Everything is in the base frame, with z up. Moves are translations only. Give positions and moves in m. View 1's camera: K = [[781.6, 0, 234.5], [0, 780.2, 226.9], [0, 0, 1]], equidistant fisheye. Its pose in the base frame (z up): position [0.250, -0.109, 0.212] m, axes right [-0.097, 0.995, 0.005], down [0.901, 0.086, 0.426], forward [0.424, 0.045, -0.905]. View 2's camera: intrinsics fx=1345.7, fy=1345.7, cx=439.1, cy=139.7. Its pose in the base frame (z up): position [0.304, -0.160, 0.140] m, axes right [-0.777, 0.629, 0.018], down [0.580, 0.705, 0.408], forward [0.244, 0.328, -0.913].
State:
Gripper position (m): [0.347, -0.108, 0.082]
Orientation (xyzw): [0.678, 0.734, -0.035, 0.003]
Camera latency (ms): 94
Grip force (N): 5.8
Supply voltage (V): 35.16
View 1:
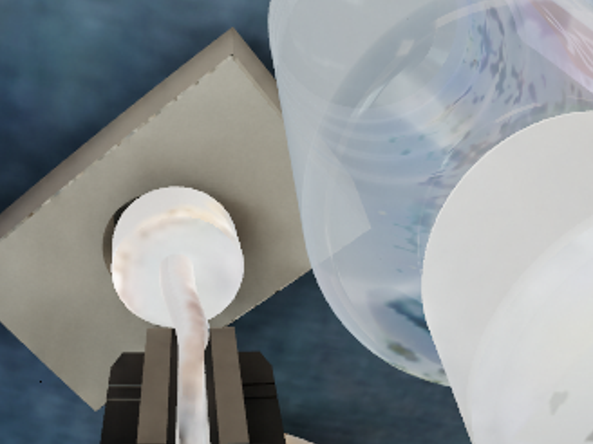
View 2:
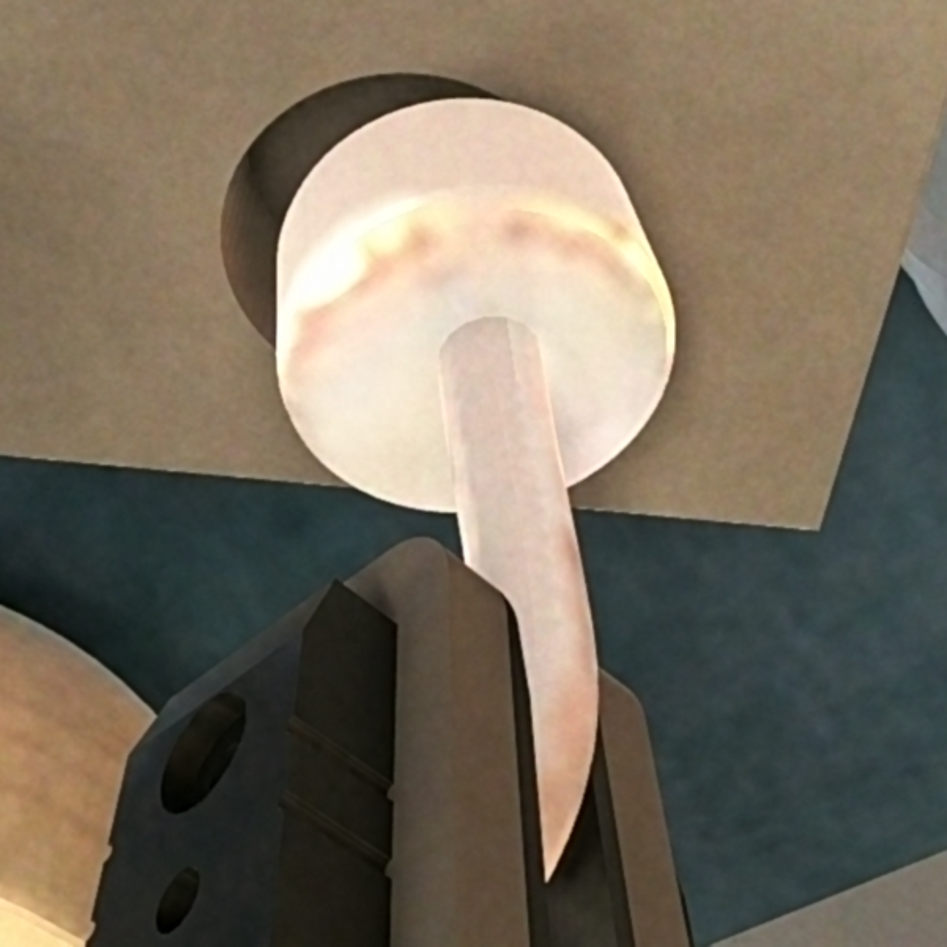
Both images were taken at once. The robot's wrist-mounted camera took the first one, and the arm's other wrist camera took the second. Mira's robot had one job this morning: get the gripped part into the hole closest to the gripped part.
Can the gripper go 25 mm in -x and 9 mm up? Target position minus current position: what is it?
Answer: [-0.025, 0.000, 0.009]
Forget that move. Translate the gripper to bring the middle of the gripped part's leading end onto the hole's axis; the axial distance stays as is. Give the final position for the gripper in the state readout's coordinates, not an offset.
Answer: [0.351, -0.110, 0.082]
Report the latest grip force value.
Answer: 5.8 N
